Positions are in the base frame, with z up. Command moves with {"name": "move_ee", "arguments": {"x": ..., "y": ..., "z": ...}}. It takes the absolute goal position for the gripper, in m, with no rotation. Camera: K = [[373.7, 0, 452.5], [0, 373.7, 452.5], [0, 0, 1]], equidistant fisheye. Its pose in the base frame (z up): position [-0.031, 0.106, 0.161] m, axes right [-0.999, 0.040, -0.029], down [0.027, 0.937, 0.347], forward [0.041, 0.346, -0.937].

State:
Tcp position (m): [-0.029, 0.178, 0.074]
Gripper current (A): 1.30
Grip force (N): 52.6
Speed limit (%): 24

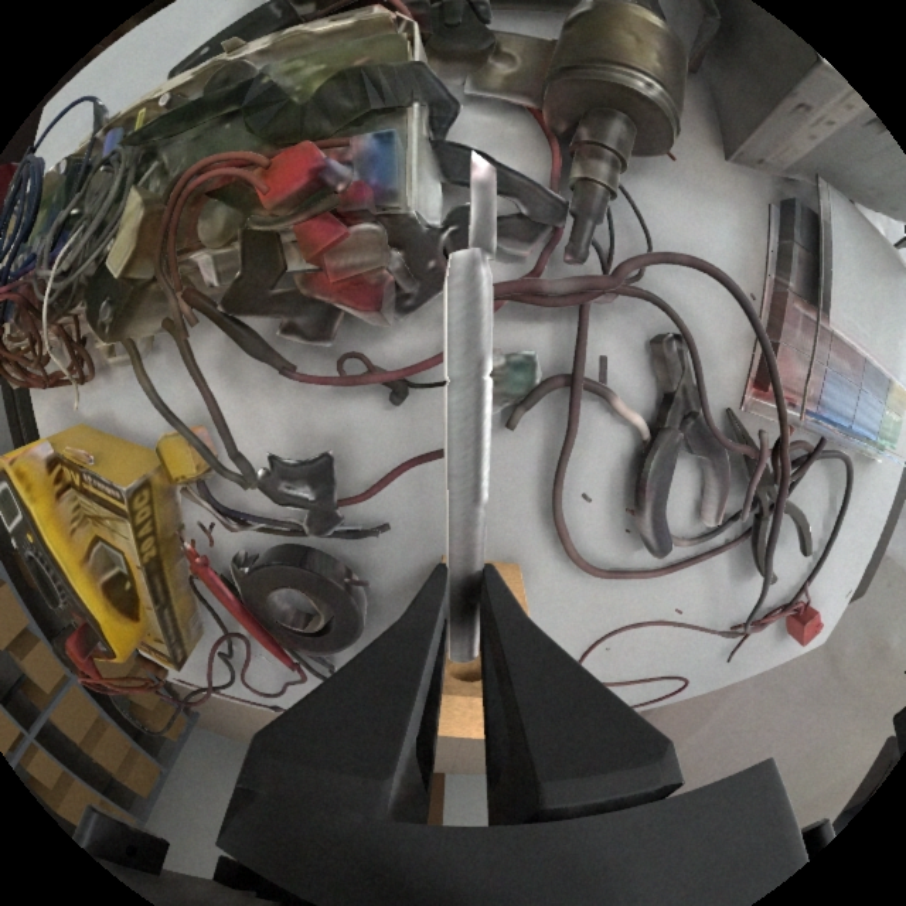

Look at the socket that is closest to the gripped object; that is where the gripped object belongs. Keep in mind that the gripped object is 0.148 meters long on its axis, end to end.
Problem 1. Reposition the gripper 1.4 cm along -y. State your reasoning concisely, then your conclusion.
Now at [-0.029, 0.178, 0.074]
Move by [0.000, -0.014, 0.000]
x: -0.029 + 0.000 = -0.029
y: 0.178 - 0.014 = 0.164
z: 0.074 + 0.000 = 0.074
=> {"name": "move_ee", "arguments": {"x": -0.029, "y": 0.164, "z": 0.074}}
